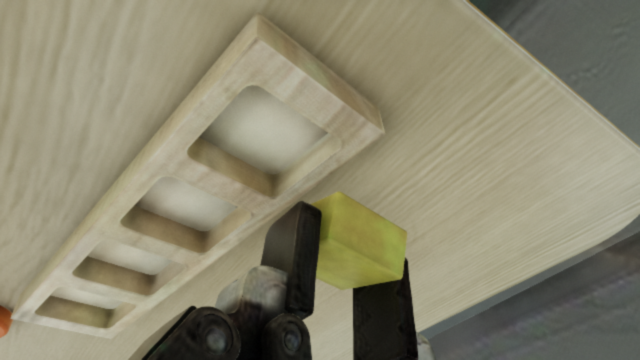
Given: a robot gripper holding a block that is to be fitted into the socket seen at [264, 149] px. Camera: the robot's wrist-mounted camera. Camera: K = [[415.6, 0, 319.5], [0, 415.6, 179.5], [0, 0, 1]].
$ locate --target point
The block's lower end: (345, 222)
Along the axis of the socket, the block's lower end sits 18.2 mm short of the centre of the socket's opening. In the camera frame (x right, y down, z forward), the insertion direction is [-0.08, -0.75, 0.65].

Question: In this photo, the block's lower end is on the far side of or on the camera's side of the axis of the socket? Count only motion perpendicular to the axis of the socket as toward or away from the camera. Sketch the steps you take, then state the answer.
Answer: Leading end at (345, 222), socket at (264, 149)
Gap along the axis ≈ 18.2 mm
Pushed straight in, it lands at (339, 182)
Its miss has a component of 38.5 px away from the camera
Scale that way ≈ 1.91 px/mm
Offset = 38.5 / 1.91 = 20.2 mm
Final answer: Far side
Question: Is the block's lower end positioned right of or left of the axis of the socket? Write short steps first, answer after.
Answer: Leading end at (345, 222), socket at (264, 149)
Gap along the axis ≈ 18.2 mm
Pushed straight in, it lands at (339, 182)
Its miss has a component of 72.7 px right
Scale that way ≈ 2.8 px/mm
Offset = 72.7 / 2.8 = 26.0 mm
Final answer: Right
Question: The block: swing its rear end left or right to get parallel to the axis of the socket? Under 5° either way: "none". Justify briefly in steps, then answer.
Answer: Leading end at (345, 222)
10 mm back along its center line: (340, 248)
If it were straight, that would be at (348, 247)
The difference has a component of 8.4 px left
At about 2.99 px/mm, that's 8.4 / 2.99 = 2.8 mm
Its rear end leans asin(2.8 / 10) = 16° that way, so its leading end points right
Final answer: Right
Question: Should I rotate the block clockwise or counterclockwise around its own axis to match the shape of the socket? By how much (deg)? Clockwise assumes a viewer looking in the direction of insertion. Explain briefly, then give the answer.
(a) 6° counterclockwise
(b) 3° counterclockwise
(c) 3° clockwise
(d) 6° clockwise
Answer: Across its leading end, its midline runs from (310, 202) to (377, 240)
Matched to the socket, that would run from (312, 201) to (374, 241)
So it's rolled about 6° counterclockwise
Final answer: d
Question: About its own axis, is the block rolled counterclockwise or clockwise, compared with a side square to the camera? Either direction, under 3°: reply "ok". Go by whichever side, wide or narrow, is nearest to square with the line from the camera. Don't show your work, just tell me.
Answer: Clockwise
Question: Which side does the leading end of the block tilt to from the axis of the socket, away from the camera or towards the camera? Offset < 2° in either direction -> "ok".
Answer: Towards
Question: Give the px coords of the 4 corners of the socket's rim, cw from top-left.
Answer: (251, 80), (345, 144), (273, 200), (180, 154)
